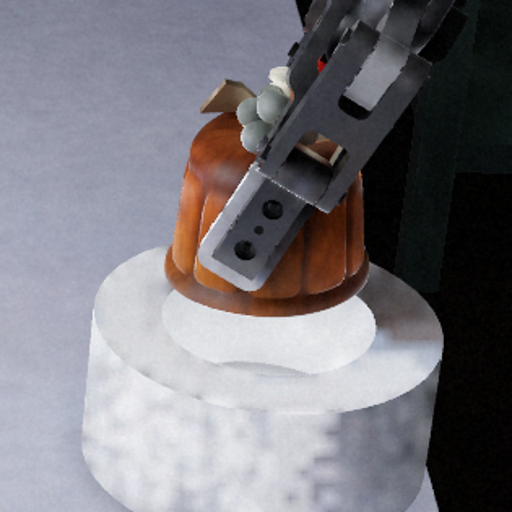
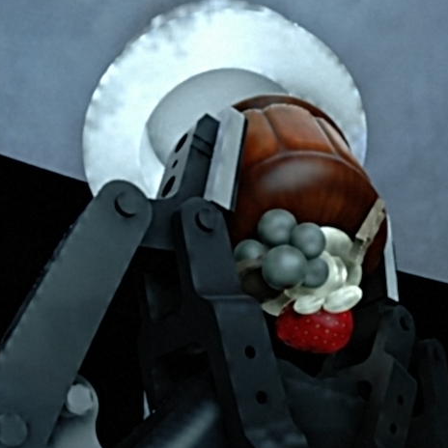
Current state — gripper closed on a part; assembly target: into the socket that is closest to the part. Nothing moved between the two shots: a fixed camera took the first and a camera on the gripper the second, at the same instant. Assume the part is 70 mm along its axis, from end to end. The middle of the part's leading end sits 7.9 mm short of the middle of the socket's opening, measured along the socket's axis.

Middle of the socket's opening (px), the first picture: [269, 320]
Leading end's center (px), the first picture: [266, 272]
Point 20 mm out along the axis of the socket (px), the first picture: [276, 263]
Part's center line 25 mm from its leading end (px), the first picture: [270, 199]
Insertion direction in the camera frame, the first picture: [-0.10, 0.87, 0.48]
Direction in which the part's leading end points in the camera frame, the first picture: [-0.04, 0.89, 0.46]
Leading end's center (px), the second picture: [269, 179]
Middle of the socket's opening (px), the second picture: [228, 157]
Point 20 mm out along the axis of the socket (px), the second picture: [233, 182]
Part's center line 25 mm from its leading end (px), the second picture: [286, 212]
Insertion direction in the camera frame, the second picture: [-0.17, -0.45, 0.88]
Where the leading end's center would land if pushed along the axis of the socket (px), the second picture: [265, 170]
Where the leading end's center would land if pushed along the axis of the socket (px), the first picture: [264, 294]

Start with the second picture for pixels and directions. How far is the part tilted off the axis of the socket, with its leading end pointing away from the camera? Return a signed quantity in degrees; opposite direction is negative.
1.6

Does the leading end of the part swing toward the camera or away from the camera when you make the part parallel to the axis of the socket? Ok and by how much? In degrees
1.6 degrees toward

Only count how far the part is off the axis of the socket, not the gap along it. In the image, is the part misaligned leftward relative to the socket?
No

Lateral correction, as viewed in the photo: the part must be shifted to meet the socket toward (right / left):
Left

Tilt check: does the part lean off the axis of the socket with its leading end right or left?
Left

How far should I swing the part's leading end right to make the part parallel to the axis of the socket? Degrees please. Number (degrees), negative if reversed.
3.6

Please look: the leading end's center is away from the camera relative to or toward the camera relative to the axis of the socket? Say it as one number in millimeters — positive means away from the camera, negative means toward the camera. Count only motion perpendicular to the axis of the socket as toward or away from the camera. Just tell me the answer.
9.6
